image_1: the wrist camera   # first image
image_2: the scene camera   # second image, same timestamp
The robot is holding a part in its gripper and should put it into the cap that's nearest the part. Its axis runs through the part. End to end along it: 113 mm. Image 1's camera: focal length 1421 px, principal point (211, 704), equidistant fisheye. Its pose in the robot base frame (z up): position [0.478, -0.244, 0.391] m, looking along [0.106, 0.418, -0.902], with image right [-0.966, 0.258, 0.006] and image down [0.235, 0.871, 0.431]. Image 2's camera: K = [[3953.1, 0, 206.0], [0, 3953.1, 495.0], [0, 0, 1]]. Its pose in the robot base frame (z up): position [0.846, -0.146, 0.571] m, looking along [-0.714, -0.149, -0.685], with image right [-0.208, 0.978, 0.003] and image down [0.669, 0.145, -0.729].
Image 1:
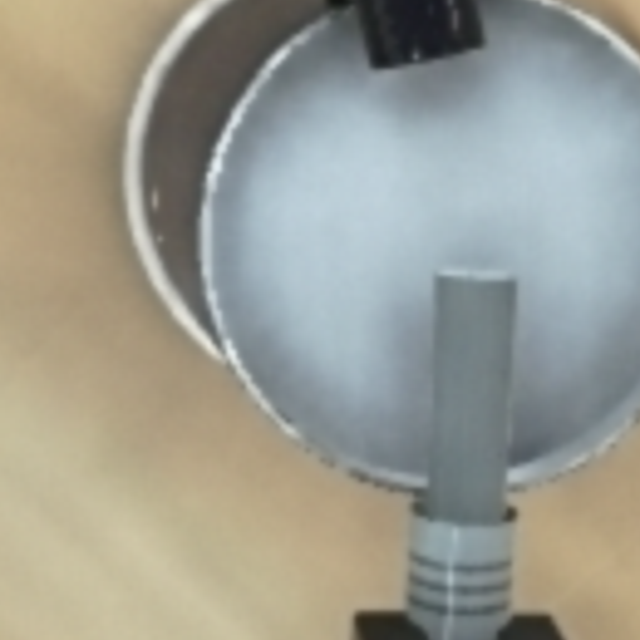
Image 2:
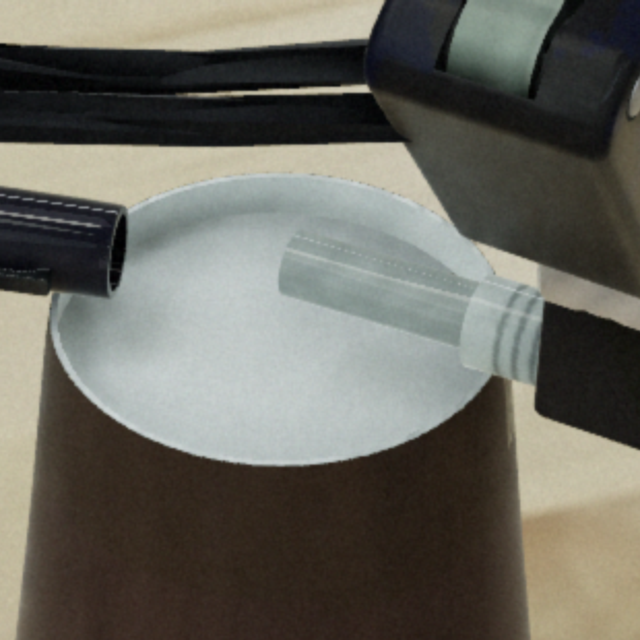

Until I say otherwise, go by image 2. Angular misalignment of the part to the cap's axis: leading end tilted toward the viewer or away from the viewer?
away
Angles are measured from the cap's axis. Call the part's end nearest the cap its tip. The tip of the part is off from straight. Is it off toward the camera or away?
away
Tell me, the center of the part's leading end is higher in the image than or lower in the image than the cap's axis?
higher
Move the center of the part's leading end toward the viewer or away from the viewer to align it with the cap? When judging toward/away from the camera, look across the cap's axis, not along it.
away
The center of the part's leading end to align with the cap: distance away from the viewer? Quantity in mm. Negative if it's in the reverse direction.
3
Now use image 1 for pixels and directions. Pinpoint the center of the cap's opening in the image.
(429, 58)
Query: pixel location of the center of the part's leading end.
(476, 274)
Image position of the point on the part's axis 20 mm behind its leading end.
(468, 453)
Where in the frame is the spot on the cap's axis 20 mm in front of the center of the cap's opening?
(471, 236)
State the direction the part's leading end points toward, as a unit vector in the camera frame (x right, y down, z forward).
[0.00, -0.92, -0.40]
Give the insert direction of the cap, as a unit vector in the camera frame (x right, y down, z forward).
[-0.26, -0.87, -0.43]
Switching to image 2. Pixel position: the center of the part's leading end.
(293, 263)
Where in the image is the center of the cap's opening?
(118, 252)
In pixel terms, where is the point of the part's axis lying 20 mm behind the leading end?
(432, 304)
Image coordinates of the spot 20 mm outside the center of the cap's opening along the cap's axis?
(266, 274)
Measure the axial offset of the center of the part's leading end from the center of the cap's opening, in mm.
24
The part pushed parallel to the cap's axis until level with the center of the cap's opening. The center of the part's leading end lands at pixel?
(116, 237)
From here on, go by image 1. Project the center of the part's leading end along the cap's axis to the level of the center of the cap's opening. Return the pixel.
(426, 60)
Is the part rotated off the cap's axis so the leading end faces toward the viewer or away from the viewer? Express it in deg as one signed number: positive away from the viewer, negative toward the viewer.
5
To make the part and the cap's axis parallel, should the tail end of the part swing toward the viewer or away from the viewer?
away
